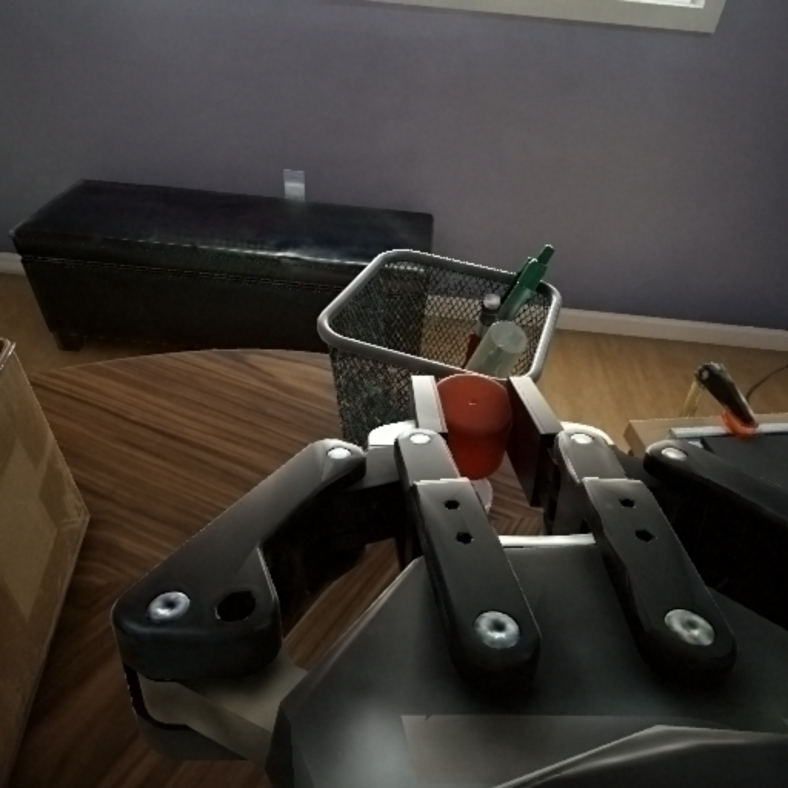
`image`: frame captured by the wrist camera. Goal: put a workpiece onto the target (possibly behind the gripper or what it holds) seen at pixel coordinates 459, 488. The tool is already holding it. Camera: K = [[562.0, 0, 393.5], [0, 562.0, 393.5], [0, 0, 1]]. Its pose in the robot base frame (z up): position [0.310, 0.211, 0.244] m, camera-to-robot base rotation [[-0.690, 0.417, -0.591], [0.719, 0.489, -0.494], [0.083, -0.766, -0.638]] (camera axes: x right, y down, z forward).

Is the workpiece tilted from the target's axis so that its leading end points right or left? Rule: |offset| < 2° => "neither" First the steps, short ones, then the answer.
Leading end at [462, 448]
20 mm back along its center line: [471, 405]
If it were straight, that would be at [473, 400]
The difference has a component of 0.8 px left
At about 3.41 px/mm, that's 0.8 / 3.41 = 0.2 mm
Its upper end leans asin(0.2 / 20) = 1° that way, so its leading end points right
So: neither

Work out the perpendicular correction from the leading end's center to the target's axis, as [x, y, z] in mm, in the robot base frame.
[-0.9, 1.5, 0.0]

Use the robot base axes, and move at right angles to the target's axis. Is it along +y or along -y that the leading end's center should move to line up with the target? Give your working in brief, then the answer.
Move right ≈ 1.8 mm, along [-0.49, 0.87, 0.00]
Move to the far side ≈ 0.1 mm, along [-0.87, -0.49, 0.00]
y: 1.8 × 0.87 + 0.1 × -0.49 = 1.5 mm
So: +y

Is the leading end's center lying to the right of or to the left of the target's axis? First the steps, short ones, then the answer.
Leading end at [462, 448], target at [459, 488]
Gap along the axis ≈ 19.2 mm
Pushed straight on, it lands at [453, 487]
Its miss has a component of 5.3 px left
Scale that way ≈ 2.96 px/mm
Offset = 5.3 / 2.96 = 1.8 mm
So: Left

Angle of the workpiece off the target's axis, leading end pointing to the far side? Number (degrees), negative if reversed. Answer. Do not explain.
+6

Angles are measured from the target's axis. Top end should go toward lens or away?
away

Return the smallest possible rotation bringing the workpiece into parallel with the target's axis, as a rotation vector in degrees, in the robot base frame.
[2, -6, 0]
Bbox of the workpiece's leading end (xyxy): [422, 417, 503, 481]
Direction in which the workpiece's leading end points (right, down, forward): [-0.04, 0.70, 0.71]
